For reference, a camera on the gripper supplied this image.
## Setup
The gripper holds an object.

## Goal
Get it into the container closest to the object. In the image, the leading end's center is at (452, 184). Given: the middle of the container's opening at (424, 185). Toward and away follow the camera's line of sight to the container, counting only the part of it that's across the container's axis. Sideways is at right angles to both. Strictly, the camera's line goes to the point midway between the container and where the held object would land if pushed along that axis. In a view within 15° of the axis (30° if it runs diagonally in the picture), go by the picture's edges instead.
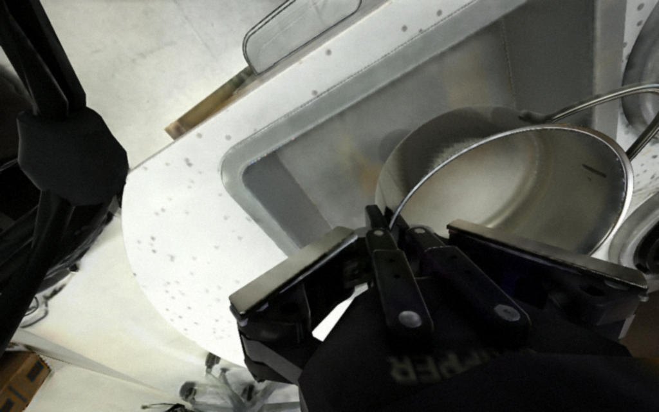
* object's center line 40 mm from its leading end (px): (479, 217)
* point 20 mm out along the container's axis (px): (434, 200)
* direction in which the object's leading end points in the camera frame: [-0.04, -0.57, 0.82]
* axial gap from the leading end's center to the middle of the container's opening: 1.5 mm
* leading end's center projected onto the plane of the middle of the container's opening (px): (451, 183)
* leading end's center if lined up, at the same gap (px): (425, 186)
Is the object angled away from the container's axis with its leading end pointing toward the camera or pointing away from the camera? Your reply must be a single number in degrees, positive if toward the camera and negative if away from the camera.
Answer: -0.8
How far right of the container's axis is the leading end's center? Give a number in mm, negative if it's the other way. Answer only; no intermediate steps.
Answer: 15.7
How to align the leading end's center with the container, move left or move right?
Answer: left
